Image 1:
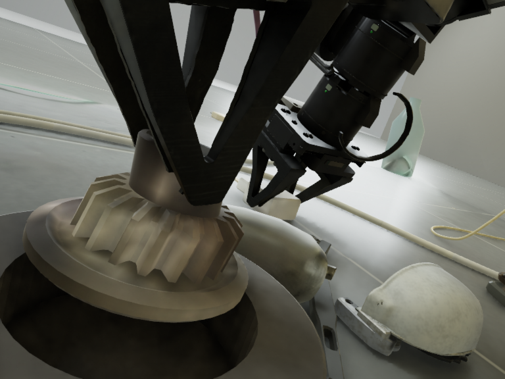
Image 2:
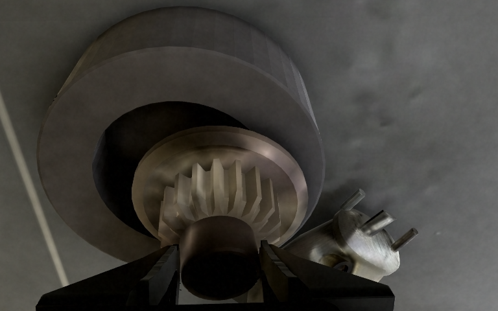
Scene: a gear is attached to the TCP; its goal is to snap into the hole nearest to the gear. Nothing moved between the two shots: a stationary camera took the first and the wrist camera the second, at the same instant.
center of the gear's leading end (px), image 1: (143, 257)
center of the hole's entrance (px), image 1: (141, 292)
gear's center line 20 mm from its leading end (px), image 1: (160, 209)
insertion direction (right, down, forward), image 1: [-0.33, 0.91, 0.25]
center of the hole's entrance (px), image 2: (184, 181)
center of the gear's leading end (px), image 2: (221, 194)
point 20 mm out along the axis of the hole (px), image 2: (180, 210)
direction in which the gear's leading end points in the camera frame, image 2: [-0.04, -0.63, 0.77]
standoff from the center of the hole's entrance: 4 mm
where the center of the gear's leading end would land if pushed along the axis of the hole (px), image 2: (221, 189)
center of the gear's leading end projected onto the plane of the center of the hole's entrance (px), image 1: (140, 265)

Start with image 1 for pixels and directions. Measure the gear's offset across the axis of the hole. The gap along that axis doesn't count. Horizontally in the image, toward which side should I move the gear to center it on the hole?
The right.

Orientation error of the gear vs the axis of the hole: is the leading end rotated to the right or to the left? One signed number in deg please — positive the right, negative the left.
-3

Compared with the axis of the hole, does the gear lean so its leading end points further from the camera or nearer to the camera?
nearer

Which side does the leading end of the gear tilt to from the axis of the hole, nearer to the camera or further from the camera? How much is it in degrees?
2 deg nearer

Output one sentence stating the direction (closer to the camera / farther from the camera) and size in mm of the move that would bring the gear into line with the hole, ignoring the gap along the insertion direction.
Move it 17 mm closer to the camera.
